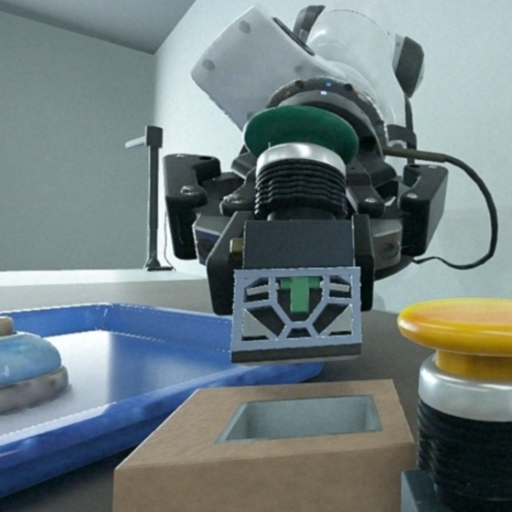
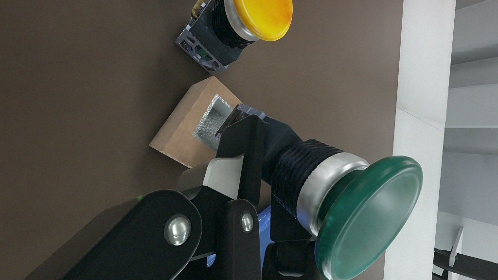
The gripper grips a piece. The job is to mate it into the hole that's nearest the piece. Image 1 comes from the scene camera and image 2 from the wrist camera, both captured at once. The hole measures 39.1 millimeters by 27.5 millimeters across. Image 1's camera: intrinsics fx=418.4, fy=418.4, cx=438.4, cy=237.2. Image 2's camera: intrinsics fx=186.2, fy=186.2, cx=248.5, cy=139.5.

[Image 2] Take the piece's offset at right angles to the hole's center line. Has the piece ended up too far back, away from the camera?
Yes

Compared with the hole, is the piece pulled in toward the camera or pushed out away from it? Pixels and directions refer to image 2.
Pushed out

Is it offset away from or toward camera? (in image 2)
Away

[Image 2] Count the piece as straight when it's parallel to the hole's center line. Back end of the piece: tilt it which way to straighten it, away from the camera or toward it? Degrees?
Away from the camera, 7°

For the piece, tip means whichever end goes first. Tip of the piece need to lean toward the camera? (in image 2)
Yes

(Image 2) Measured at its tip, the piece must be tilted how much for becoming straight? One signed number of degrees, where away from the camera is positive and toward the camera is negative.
-7°

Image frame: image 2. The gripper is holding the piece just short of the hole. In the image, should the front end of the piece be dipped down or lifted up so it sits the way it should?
down

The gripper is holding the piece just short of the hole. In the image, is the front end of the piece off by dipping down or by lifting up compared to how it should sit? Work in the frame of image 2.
up

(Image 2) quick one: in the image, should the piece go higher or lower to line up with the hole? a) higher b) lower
a
